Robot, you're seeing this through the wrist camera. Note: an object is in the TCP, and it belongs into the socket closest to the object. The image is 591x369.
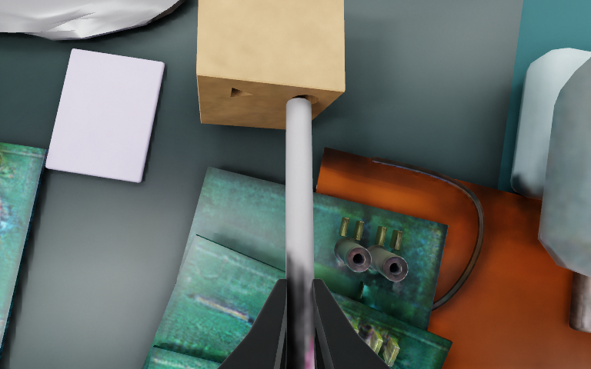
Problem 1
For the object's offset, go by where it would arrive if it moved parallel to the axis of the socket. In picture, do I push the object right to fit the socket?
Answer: Yes
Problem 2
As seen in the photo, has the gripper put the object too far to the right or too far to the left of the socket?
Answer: It has put it too far to the left.
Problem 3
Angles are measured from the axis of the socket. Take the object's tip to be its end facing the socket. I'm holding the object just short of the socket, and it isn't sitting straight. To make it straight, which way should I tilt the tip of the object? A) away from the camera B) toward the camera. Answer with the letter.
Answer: B
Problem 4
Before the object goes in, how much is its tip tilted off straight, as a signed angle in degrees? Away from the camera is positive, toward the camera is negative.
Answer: +9°
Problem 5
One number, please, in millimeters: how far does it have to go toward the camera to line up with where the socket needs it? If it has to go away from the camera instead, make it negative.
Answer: -2 mm
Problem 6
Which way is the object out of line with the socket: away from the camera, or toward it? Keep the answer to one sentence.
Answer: It is out of line toward the camera.
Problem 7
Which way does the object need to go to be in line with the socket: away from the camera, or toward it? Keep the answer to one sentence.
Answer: It needs to go away from the camera.
